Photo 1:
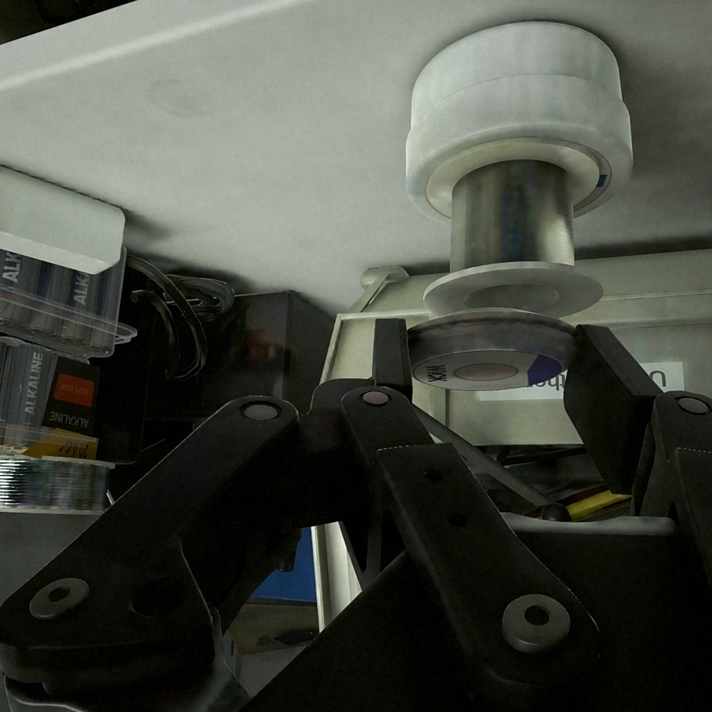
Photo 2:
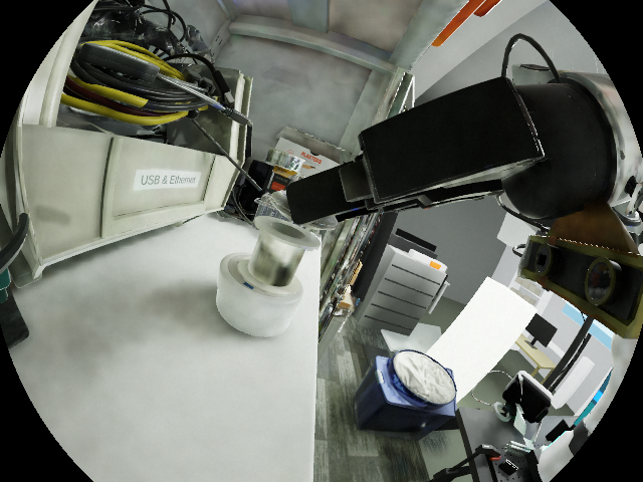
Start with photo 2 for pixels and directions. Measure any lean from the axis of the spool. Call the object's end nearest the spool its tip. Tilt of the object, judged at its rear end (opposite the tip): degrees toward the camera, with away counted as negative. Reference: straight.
3°

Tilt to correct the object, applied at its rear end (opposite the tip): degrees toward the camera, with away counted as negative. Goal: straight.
-3°

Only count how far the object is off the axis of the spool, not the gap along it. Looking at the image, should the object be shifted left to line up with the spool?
Yes

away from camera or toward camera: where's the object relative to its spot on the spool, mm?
away from camera, 5.2 mm

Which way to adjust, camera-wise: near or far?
Near.

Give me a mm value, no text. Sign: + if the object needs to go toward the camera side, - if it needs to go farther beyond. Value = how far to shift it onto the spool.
5.2

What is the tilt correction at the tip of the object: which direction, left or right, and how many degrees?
Right, 3°

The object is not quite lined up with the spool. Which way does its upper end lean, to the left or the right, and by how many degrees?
To the right, 3°
